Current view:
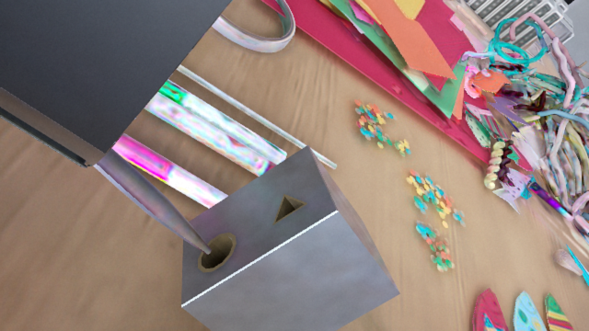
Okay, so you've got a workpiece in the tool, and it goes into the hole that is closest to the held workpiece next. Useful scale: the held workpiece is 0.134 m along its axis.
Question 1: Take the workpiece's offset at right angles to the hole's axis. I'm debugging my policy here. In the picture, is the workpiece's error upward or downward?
Downward
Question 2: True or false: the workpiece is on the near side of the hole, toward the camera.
False
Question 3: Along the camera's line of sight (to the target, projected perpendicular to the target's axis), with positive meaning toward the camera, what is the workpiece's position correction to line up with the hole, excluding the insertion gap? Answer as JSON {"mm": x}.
{"mm": 2.0}
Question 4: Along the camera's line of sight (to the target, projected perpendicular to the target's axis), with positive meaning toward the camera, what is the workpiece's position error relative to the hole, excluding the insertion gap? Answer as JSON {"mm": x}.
{"mm": -2.0}
